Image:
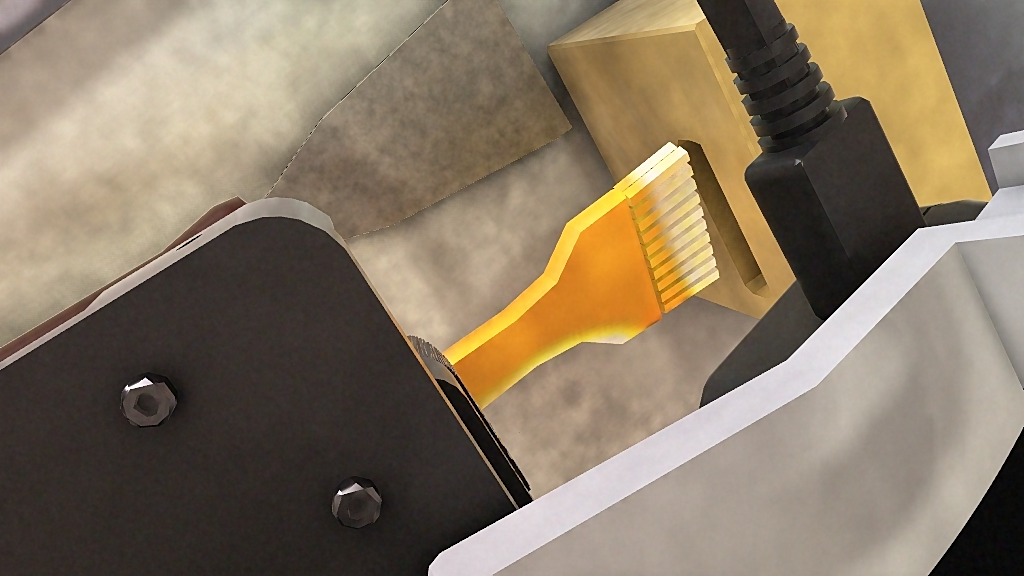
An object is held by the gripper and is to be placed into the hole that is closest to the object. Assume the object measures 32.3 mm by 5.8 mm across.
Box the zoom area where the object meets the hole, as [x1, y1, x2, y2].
[350, 10, 860, 520]
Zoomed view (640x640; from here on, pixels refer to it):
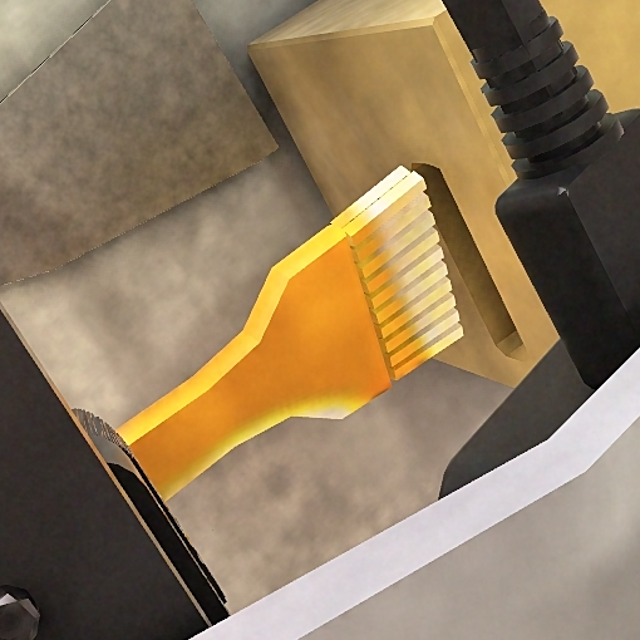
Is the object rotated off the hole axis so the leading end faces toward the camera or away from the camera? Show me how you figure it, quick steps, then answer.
If it were straight, the object would be seen about 68° from end-on
It's seen about 64° from end-on
Its rear end leans 68 - 64 = 4° toward the camera, so its leading end points away from the camera
=> Away
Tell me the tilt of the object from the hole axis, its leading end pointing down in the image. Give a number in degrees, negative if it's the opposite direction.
-1
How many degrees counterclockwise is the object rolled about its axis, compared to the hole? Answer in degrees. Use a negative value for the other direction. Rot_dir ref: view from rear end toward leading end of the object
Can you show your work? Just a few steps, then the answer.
Across its leading end, its midline runs from (410, 167) to (452, 330)
Matched to the hole, that would run from (387, 162) to (475, 339)
So it's rolled about 20° clockwise
=> -20
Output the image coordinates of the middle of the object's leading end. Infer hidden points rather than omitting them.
(432, 253)
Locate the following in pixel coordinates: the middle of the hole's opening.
(470, 264)
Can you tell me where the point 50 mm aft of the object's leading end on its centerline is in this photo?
(173, 443)
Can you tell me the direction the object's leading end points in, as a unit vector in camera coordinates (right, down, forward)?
[0.79, -0.56, 0.25]
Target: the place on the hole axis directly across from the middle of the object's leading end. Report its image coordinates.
(451, 277)
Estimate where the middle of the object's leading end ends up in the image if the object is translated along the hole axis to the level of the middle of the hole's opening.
(451, 240)
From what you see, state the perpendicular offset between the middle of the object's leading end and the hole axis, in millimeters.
4.7 mm
